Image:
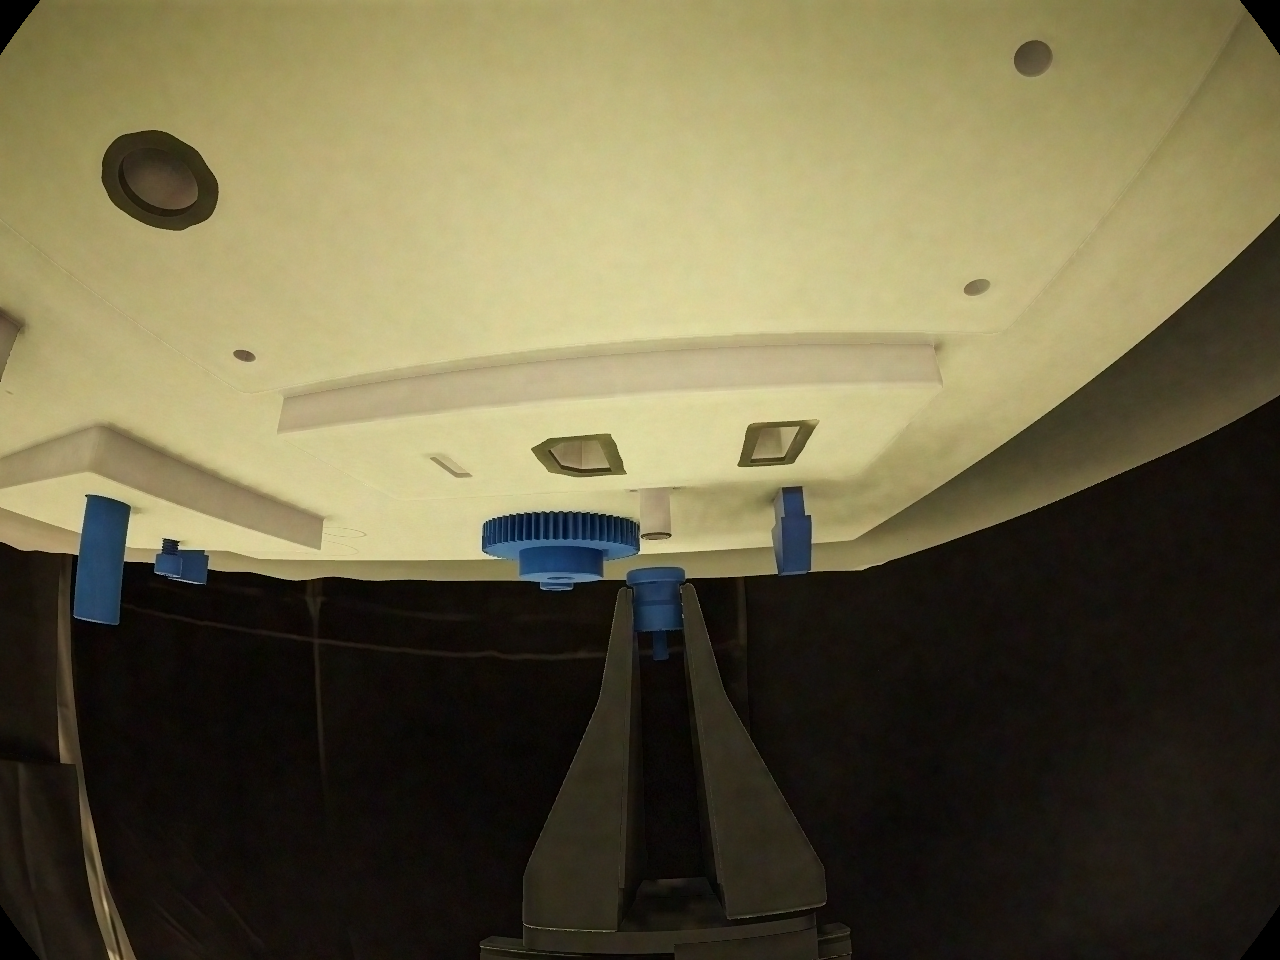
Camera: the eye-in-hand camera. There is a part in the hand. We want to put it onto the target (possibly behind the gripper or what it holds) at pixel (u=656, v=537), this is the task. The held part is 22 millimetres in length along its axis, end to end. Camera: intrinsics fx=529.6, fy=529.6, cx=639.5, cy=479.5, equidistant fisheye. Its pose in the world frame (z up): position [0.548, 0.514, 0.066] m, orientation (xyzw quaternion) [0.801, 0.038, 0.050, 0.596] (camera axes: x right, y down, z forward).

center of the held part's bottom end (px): [655, 570]
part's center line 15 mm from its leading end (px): [658, 629]
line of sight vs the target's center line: 80 degrees
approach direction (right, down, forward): [-0.03, -0.96, 0.28]
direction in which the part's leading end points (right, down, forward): [-0.05, -0.95, 0.30]
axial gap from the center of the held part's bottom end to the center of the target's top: 9.7 mm
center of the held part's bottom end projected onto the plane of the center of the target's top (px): [653, 532]

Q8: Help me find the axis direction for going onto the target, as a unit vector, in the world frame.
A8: [0.00, 0.00, -1.00]

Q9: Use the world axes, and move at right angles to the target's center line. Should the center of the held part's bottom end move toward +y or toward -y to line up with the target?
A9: -y

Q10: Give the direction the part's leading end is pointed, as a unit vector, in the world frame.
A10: [-0.02, -0.02, -1.00]

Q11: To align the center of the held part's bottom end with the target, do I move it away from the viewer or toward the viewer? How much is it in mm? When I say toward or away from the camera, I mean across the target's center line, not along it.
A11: away, 6.7 mm

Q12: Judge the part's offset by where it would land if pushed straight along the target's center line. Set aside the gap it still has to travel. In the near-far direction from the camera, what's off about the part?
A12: It's too near the camera.
